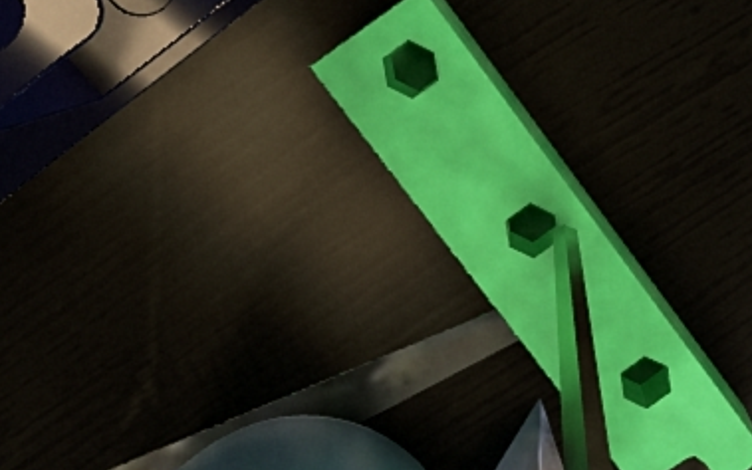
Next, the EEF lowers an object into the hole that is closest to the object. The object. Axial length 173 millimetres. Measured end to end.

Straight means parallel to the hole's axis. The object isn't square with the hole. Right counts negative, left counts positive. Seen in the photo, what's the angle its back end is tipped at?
-2°
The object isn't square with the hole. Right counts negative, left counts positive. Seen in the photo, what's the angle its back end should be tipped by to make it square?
2°
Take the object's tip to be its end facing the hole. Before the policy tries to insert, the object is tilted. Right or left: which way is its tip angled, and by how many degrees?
Left, 2 degrees
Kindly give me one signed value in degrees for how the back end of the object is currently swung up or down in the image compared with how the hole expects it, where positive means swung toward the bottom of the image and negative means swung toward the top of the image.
-2°
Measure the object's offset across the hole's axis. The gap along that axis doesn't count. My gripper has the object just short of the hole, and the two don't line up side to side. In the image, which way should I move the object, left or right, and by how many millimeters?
Left, 5 mm
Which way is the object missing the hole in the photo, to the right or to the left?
It's missing it to the right.
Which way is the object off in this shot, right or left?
It's off to the right.
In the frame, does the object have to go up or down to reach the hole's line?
It has to go up in the frame.
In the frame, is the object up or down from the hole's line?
It's down from the line in the frame.
